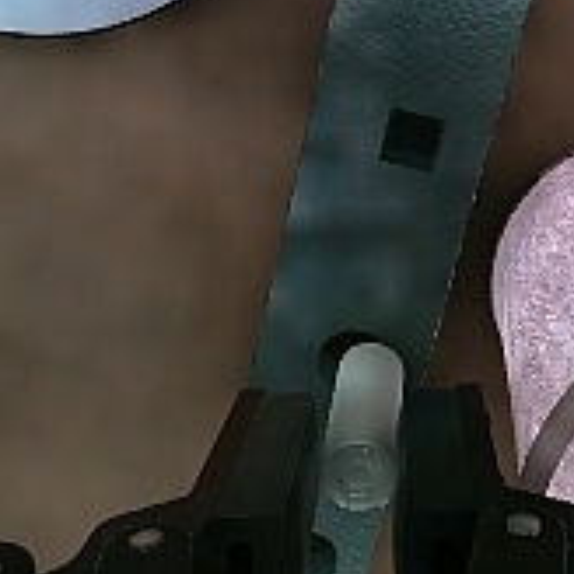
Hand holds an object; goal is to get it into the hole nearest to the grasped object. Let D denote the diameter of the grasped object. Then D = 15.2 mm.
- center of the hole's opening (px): [354, 364]
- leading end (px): [371, 371]
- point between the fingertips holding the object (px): [360, 437]
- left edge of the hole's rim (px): [317, 358]
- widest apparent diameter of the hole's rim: 74 px
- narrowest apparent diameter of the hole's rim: 66 px
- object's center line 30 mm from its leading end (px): [361, 450]
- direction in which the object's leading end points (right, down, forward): [0.01, -0.22, 0.97]
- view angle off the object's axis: 30°
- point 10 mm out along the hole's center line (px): [349, 387]
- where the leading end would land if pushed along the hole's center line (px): [371, 365]
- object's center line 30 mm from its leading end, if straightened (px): [359, 452]
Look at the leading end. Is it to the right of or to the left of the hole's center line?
right
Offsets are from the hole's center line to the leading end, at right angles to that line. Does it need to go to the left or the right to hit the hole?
left
